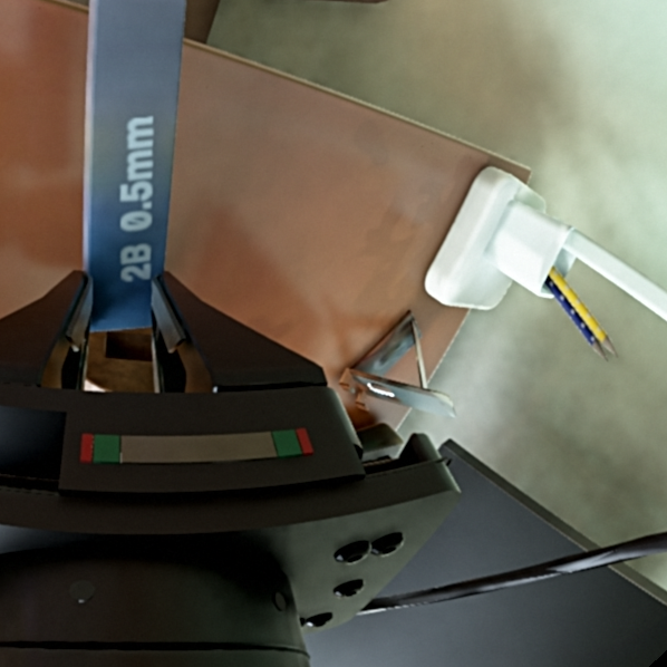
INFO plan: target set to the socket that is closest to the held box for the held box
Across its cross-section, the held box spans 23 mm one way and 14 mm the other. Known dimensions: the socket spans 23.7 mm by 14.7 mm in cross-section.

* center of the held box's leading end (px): [120, 316]
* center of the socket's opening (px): [138, 346]
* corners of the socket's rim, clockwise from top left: [106, 330], [172, 336], [172, 363], [102, 357]
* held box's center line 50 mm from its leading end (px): [126, 178]
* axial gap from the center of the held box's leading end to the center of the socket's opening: 16.4 mm
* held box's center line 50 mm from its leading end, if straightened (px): [129, 177]
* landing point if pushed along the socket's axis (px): [118, 353]
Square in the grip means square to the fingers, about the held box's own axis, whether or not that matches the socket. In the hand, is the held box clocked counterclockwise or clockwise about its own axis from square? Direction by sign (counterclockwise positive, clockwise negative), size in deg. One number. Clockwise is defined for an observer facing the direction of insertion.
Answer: 11
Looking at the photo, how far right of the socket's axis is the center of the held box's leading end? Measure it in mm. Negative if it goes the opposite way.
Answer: -6.8
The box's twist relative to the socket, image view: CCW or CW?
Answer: CCW
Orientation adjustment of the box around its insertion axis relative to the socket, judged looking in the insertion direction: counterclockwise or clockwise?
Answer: clockwise
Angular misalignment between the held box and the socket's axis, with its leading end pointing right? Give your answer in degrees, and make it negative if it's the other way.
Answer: 1
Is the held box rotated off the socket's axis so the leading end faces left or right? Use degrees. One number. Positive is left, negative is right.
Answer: -1
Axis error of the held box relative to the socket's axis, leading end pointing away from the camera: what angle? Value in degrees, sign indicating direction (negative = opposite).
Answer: 1
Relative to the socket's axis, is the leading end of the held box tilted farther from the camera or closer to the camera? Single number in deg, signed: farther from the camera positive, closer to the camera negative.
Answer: 1
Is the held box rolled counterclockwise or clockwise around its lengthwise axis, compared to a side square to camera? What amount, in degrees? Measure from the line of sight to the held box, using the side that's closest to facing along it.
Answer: counterclockwise, 11 deg
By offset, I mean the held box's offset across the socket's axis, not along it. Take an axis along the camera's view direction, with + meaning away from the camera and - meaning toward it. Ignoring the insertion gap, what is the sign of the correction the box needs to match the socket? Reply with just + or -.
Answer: +
